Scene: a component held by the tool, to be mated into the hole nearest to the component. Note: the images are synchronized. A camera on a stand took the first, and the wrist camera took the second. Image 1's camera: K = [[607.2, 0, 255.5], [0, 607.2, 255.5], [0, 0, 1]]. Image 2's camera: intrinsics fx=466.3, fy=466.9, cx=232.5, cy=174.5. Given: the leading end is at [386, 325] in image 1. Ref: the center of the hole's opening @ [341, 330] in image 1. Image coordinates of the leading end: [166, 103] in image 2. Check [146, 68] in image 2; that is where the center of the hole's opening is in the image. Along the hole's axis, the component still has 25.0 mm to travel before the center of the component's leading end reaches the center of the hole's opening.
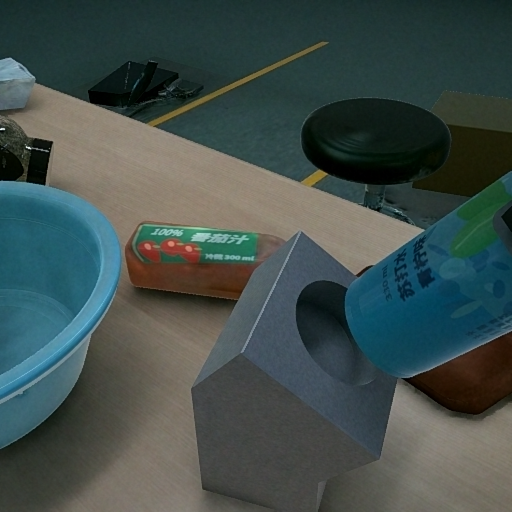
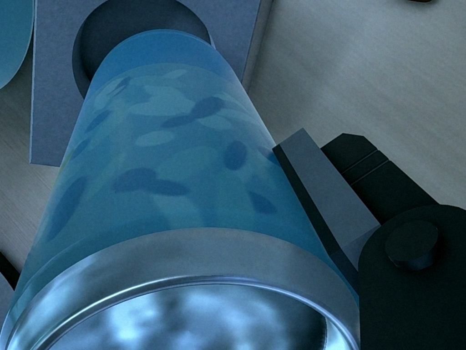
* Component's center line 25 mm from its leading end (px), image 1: [426, 302]
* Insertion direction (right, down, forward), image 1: [-0.55, 0.49, 0.68]
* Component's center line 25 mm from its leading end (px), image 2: [169, 130]
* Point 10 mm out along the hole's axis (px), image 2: [146, 75]
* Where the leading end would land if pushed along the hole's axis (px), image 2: [165, 82]
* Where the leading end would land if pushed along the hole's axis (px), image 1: [351, 346]

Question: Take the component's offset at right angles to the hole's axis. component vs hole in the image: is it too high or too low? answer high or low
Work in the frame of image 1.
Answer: low

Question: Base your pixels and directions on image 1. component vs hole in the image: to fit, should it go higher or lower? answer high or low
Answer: high

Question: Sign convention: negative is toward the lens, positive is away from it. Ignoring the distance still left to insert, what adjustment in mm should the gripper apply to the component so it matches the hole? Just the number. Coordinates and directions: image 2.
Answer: -5.5

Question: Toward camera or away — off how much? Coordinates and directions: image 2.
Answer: 5.5 mm away from the camera.

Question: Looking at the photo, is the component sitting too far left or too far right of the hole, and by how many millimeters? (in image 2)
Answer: Too far right, 7.1 mm

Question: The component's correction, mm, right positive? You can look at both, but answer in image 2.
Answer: -7.1 mm
